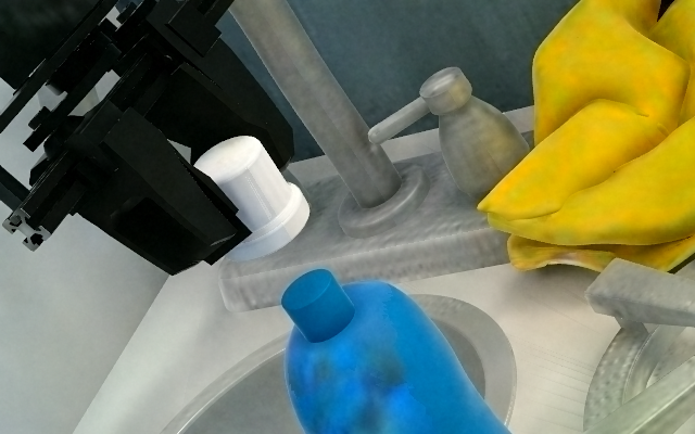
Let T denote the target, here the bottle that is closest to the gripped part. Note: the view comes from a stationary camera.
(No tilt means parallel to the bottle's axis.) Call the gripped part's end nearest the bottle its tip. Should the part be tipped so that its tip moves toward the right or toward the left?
Its tip should move toward the right.
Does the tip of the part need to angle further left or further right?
Further right
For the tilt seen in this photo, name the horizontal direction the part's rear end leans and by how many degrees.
Right, 4°
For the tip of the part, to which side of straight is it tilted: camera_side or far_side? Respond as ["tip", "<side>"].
["tip", "far_side"]
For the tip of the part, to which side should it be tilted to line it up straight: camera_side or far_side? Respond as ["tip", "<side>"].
["tip", "camera_side"]
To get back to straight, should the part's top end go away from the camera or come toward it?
Away
